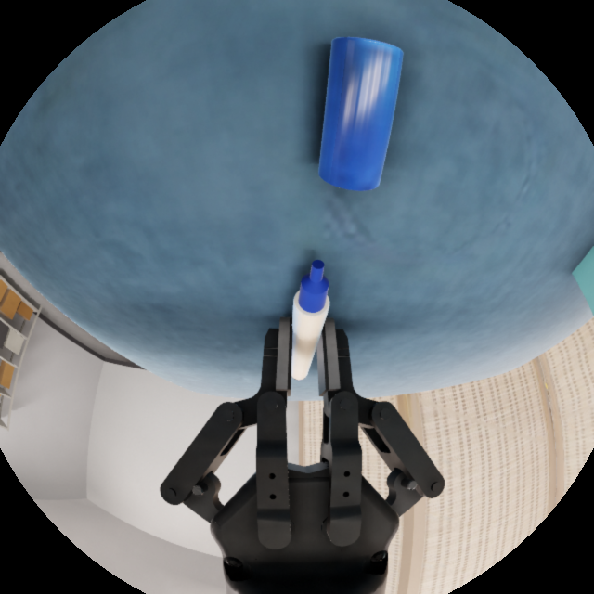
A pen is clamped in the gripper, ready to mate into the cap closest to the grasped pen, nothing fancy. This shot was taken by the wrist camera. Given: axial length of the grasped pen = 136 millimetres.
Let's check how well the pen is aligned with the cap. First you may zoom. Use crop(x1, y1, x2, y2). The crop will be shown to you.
crop(220, 110, 430, 320)
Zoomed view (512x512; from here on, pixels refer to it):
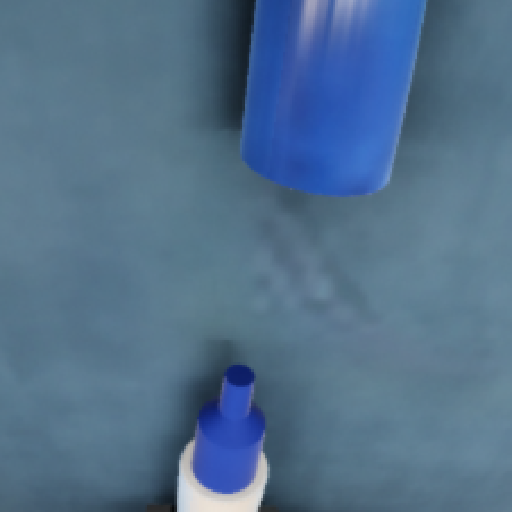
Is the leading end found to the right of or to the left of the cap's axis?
Left
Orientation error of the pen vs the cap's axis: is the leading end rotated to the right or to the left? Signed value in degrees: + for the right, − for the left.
1.2
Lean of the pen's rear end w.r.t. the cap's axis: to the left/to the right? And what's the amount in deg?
1.2° left
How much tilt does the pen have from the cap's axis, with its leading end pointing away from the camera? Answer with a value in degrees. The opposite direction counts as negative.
-0.2
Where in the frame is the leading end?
[239, 375]
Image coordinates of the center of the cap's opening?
[315, 160]
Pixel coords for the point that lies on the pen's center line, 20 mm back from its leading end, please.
[225, 458]
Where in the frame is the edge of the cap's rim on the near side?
[313, 191]
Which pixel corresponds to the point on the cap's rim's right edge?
[384, 174]
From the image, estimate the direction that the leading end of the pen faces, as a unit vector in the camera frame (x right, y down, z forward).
[0.04, -0.55, -0.83]
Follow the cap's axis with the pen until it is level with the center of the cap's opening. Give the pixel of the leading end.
[268, 152]
